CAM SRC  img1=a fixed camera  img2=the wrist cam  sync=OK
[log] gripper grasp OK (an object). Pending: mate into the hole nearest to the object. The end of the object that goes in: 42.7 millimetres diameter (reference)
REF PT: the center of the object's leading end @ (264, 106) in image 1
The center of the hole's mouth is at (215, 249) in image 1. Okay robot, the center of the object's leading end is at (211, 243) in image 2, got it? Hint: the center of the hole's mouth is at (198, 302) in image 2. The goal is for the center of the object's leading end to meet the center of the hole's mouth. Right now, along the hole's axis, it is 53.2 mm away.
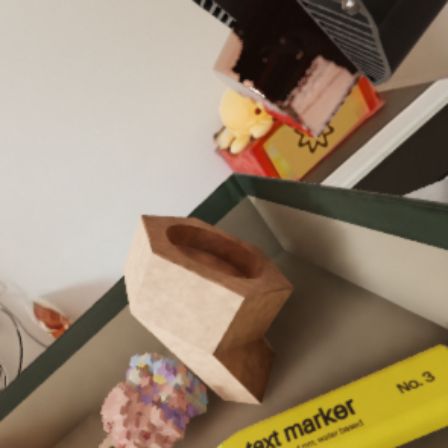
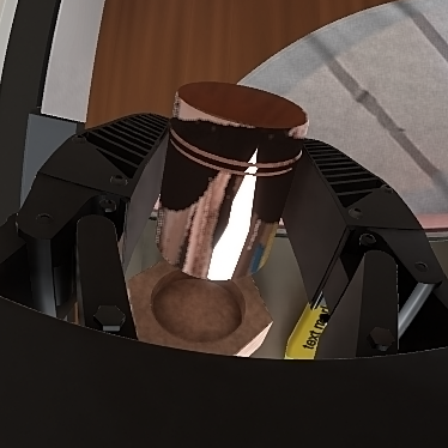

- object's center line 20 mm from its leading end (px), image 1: (304, 38)
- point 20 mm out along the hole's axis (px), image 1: (236, 204)
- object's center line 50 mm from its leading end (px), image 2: (239, 121)
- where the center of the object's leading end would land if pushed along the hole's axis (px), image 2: (197, 314)
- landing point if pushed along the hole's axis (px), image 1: (201, 247)
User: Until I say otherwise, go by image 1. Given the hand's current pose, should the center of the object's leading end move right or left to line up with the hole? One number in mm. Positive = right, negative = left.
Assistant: 5.8
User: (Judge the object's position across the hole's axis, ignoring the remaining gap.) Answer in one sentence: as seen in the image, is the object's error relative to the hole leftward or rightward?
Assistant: Its error is leftward.
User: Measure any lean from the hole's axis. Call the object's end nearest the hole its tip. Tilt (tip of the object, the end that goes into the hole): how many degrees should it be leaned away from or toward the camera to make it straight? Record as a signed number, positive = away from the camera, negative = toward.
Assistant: 3°
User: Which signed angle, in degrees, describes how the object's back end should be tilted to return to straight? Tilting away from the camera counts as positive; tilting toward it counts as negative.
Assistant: -3°
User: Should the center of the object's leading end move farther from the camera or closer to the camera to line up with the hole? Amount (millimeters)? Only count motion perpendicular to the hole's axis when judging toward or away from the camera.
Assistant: farther, 4.2 mm
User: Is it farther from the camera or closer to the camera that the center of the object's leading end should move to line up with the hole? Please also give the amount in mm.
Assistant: farther, 4.2 mm
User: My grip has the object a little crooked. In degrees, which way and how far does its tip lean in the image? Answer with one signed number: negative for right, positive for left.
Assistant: 8°
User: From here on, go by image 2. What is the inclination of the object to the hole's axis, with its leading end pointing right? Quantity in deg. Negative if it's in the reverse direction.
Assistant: -2
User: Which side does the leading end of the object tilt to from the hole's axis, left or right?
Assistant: left
